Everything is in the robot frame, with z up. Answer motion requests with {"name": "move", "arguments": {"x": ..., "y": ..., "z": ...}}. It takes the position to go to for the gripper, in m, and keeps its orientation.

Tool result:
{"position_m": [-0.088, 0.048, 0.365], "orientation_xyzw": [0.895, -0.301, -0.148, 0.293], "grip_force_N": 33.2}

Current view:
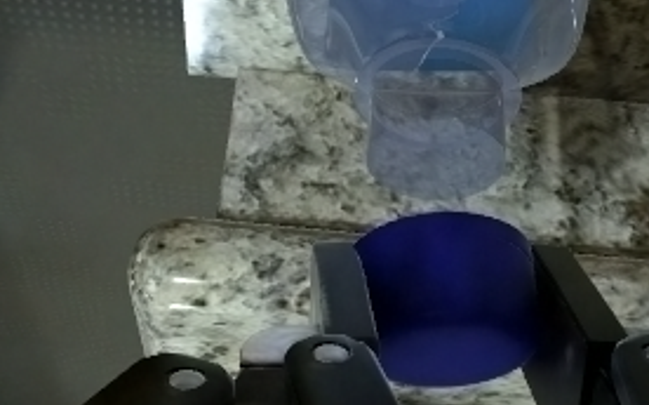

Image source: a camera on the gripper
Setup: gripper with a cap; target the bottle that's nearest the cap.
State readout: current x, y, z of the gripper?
[-0.088, 0.048, 0.365]
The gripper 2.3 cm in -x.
{"name": "move", "arguments": {"x": -0.111, "y": 0.048, "z": 0.365}}
